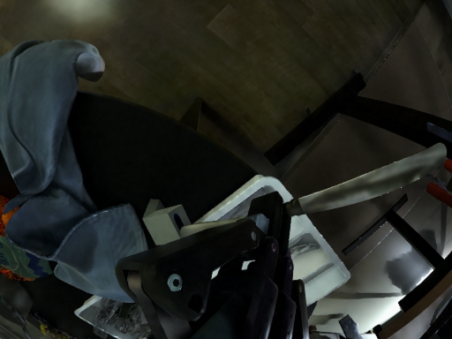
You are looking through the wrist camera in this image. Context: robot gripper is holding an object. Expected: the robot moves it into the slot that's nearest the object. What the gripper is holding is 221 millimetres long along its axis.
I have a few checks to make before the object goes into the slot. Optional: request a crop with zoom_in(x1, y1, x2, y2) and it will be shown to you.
zoom_in(140, 190, 240, 290)
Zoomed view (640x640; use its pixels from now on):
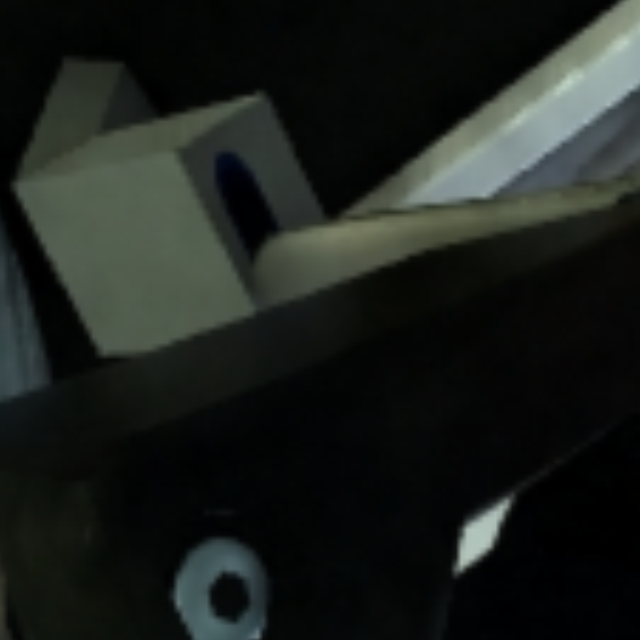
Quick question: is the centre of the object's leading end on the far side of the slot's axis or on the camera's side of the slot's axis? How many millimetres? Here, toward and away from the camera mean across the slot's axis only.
4.7 mm to the camera's side
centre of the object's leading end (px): (266, 303)
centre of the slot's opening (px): (258, 229)
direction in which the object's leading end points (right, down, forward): [-0.77, 0.34, 0.54]
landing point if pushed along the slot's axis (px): (244, 305)
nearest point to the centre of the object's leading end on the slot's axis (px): (280, 226)
